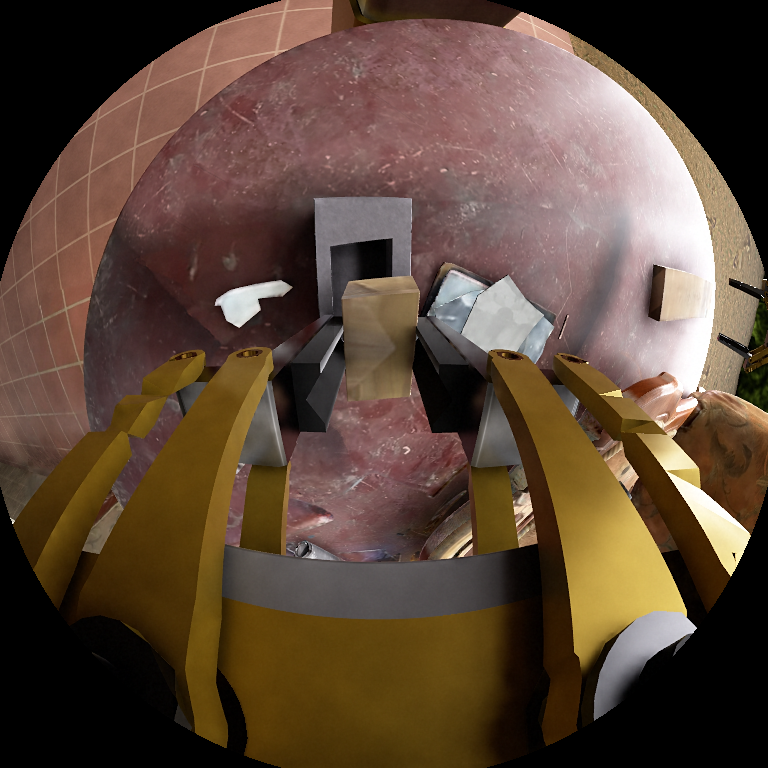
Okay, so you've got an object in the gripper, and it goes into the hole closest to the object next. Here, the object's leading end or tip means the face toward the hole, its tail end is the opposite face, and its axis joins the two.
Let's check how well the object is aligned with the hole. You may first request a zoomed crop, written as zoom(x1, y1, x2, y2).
zoom(250, 190, 550, 490)
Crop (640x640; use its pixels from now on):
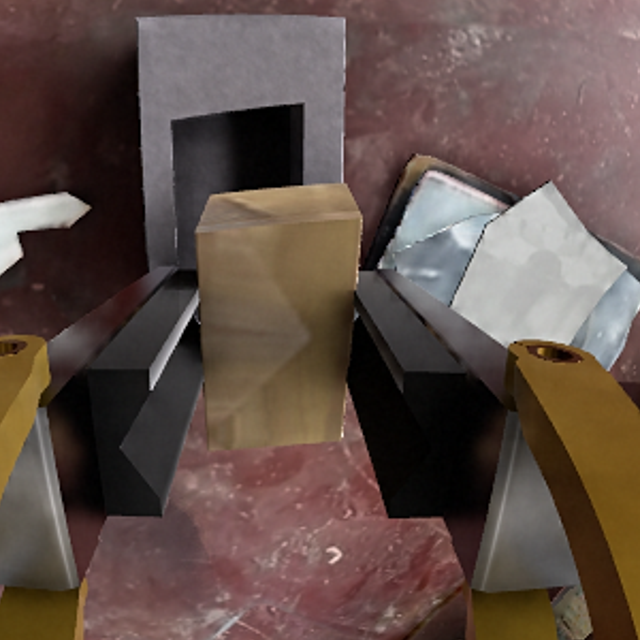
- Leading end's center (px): (275, 289)
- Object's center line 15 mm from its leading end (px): (275, 317)
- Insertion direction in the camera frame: [-0.18, -0.47, 0.86]
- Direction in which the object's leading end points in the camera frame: [-0.02, -0.58, 0.81]
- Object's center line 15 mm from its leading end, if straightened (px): (287, 308)
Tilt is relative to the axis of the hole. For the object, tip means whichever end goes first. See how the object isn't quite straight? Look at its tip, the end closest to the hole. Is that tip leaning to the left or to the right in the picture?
Right
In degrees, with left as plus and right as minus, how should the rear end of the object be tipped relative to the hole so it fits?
-9.1°
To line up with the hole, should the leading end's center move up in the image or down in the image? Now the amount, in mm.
17.0 mm up
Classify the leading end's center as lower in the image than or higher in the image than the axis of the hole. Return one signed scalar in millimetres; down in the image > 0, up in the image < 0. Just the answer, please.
17.0
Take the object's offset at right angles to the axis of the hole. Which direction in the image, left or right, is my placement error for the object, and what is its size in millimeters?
Right, 7.4 mm
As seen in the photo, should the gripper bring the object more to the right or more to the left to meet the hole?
It should bring it more to the left.
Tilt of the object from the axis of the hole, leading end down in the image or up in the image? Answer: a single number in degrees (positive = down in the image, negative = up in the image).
-7.0
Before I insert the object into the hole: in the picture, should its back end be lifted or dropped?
Lifted
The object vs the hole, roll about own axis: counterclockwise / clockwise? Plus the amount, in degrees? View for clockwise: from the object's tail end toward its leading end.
0.6 deg clockwise
